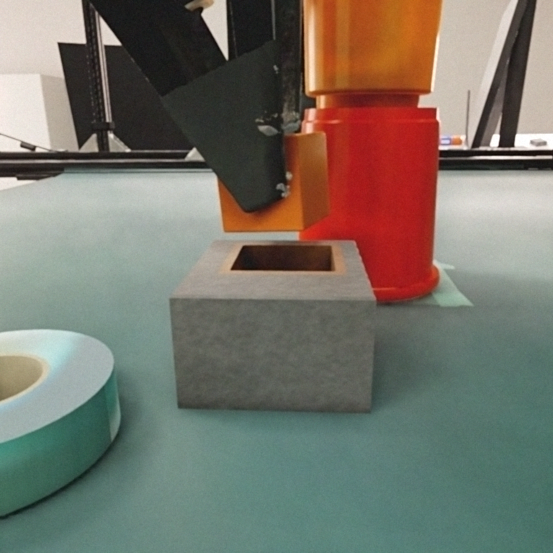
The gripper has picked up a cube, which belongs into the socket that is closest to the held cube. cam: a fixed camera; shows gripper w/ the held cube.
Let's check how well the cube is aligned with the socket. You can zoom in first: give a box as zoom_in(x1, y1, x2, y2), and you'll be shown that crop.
zoom_in(180, 120, 400, 340)
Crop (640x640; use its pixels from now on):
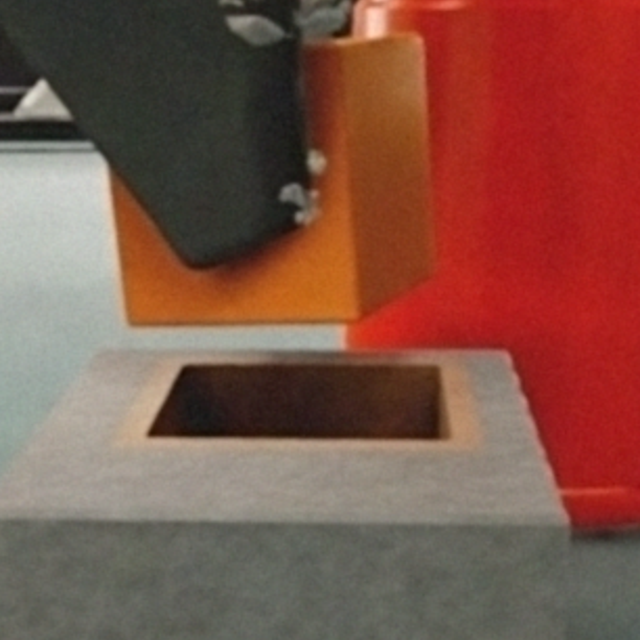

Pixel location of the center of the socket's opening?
[304, 398]

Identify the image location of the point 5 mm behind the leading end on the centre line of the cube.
[283, 253]

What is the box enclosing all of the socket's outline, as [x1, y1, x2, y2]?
[142, 363, 453, 441]

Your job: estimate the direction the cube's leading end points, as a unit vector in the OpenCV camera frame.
[0.10, 0.96, 0.27]

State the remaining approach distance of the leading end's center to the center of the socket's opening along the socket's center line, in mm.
8 mm

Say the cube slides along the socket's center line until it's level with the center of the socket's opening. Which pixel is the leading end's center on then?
[288, 378]

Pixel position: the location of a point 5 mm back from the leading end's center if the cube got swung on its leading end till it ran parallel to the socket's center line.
[287, 253]

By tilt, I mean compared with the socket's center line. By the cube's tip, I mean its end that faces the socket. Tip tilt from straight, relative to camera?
2° toward the camera.

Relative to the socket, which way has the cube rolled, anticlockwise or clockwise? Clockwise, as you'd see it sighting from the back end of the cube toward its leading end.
clockwise

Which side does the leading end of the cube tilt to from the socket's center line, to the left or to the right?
right

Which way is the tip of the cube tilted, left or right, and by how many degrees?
Right, 5 degrees

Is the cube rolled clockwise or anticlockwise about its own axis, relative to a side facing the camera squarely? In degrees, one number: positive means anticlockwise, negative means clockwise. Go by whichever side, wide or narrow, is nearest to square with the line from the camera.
-24

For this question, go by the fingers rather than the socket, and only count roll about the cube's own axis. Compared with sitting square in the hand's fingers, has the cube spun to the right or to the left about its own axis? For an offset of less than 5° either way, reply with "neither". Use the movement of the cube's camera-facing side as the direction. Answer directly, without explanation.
left

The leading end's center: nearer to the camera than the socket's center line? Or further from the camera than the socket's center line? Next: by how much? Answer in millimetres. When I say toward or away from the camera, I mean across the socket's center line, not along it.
further, 8 mm

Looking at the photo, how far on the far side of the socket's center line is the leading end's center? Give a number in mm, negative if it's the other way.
8

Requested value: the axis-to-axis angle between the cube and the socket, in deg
5°
